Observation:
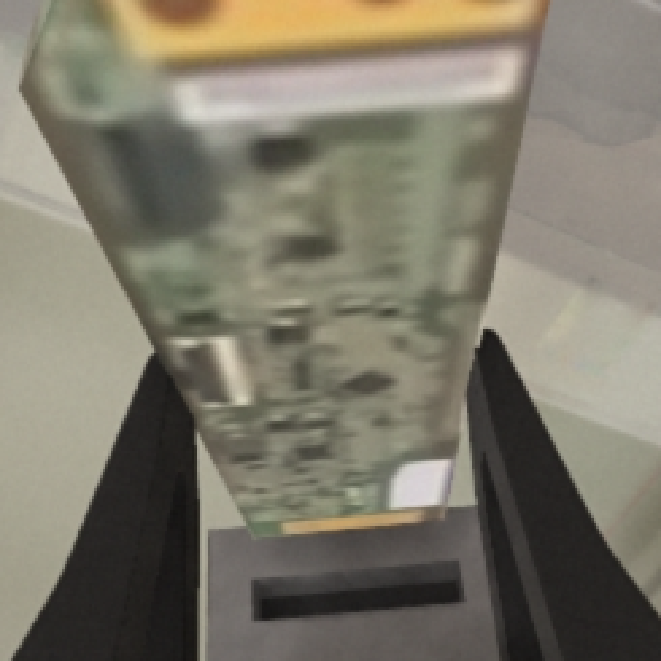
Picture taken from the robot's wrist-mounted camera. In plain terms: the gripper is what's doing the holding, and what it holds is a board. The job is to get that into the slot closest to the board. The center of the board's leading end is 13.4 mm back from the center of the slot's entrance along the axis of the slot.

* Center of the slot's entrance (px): [356, 590]
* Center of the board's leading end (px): [347, 520]
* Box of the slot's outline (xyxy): [251, 560, 465, 621]
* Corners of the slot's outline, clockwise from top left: [251, 579], [459, 560], [465, 602], [252, 621]
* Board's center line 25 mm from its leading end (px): [342, 488]
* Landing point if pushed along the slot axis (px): [350, 542]
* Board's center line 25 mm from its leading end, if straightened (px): [340, 471]
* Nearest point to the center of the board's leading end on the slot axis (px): [353, 570]

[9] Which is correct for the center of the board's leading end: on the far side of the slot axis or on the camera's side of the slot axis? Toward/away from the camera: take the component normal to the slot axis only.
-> Far side

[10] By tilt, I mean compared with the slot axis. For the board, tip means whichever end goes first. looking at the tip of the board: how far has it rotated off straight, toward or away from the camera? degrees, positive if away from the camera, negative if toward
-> +8°

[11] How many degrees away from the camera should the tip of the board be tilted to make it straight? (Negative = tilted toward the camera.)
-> -8°
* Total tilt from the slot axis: 8°
